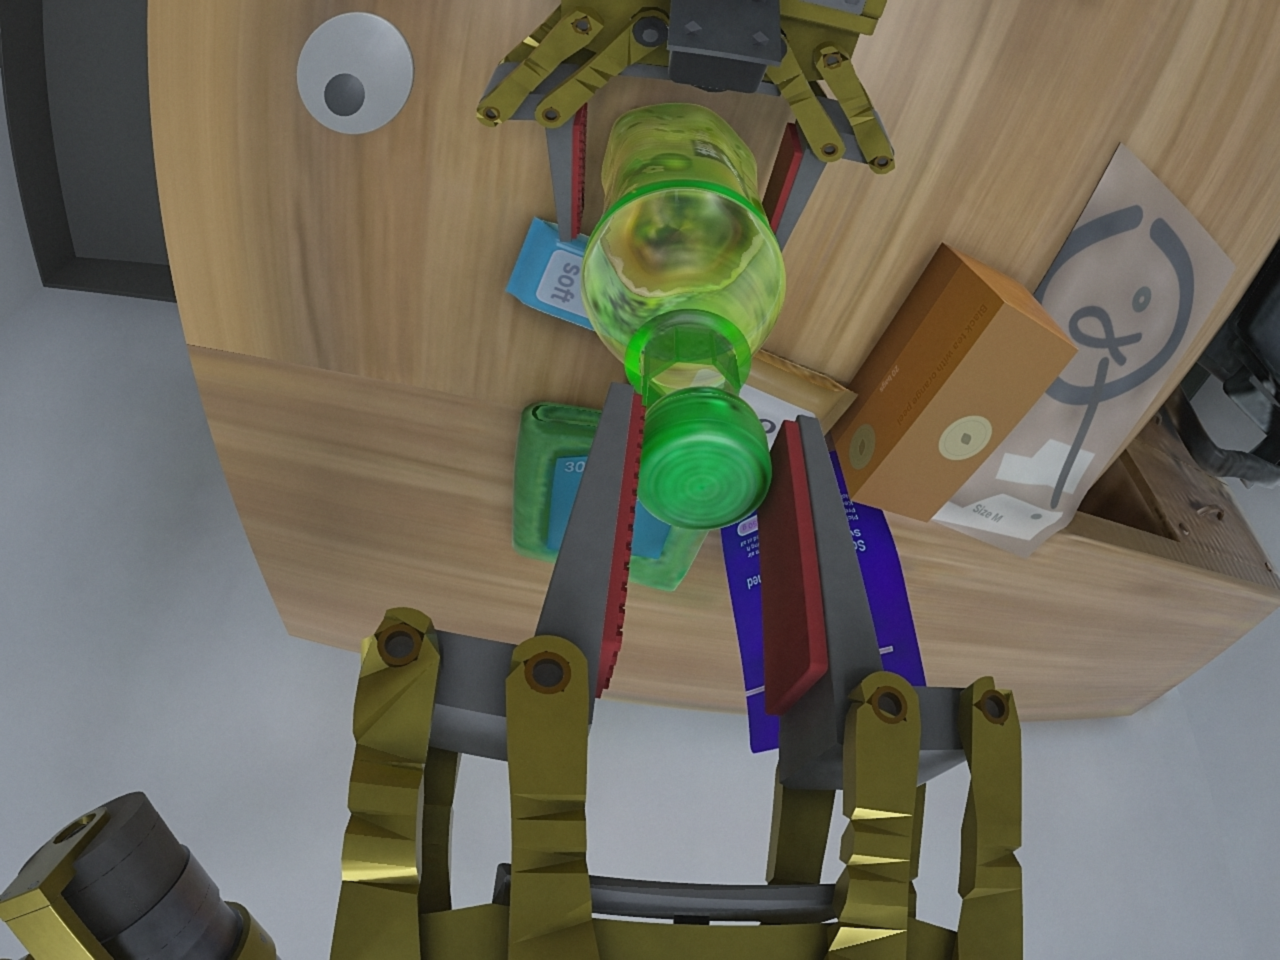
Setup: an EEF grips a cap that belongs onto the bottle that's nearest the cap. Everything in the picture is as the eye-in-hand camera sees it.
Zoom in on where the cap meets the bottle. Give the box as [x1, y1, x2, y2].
[590, 320, 790, 520]
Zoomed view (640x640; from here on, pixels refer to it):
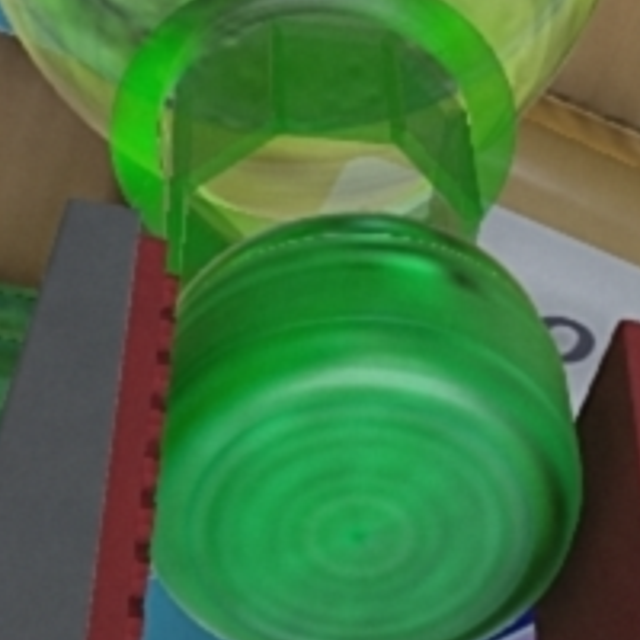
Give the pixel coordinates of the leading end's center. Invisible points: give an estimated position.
(353, 374)
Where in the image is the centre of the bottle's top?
(319, 250)
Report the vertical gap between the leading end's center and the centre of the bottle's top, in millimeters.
10 mm
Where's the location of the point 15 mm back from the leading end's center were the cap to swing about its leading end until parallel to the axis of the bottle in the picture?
(362, 527)
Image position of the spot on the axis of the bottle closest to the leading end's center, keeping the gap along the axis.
(324, 336)
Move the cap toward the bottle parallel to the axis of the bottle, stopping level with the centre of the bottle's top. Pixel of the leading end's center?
(347, 286)
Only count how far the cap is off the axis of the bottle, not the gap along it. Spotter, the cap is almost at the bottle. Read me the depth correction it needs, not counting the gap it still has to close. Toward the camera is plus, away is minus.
+4 mm
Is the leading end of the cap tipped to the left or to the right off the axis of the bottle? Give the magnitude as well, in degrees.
Right, 0.9 degrees
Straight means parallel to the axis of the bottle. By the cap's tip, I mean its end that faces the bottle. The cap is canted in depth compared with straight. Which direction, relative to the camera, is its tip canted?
Away from the camera
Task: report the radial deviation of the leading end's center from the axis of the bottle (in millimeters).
4 mm
